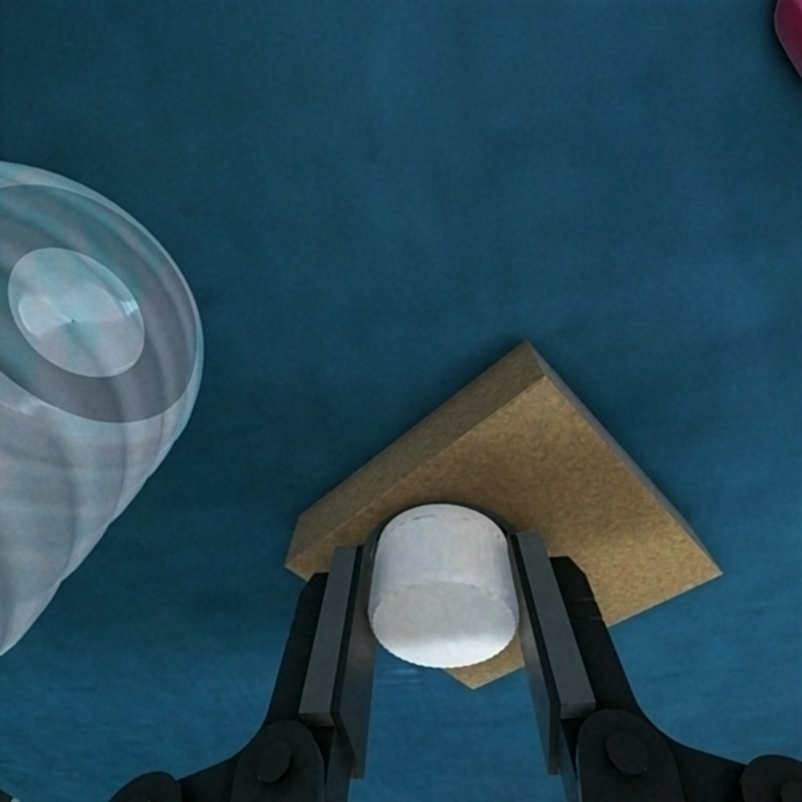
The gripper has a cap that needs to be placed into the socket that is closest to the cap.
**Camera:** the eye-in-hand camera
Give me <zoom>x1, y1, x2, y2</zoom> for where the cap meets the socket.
<zoom>310, 360, 600, 650</zoom>
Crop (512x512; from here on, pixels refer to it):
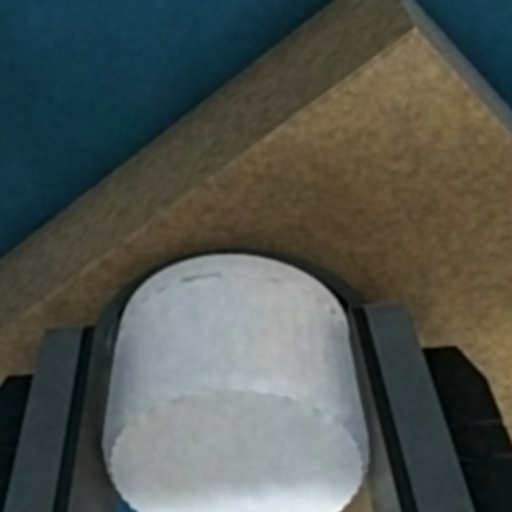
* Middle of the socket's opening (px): (235, 358)
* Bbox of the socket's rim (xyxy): [105, 261, 366, 440]
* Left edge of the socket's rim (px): (105, 363)
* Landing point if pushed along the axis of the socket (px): (231, 334)

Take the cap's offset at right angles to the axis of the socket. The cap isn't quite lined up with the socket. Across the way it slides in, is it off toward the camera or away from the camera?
toward
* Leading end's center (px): (231, 338)
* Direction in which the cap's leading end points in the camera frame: [0.04, -0.51, 0.86]
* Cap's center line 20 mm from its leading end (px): (237, 470)
